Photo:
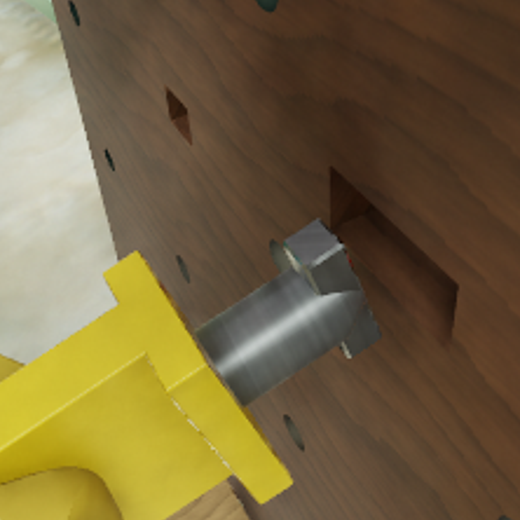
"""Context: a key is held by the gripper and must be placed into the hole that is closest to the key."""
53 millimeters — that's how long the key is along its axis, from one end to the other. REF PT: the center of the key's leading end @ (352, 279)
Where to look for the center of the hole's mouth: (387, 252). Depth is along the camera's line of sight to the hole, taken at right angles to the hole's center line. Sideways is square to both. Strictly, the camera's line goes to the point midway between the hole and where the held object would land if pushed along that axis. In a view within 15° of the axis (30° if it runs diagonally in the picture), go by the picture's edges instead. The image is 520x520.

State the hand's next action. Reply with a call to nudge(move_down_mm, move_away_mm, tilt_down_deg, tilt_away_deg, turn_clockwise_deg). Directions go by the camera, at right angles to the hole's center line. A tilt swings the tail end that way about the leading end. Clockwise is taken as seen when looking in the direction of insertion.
nudge(-0.9, 0.1, -9, -13, 0)
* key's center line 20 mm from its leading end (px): (171, 399)
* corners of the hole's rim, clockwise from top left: (329, 164), (460, 286), (451, 353), (330, 227)
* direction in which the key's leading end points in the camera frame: [0.83, -0.55, 0.00]
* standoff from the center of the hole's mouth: 4 mm
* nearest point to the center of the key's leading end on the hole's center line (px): (347, 270)
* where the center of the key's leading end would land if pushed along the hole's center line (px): (392, 261)
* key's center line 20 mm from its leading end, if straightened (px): (156, 369)
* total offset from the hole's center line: 1 mm
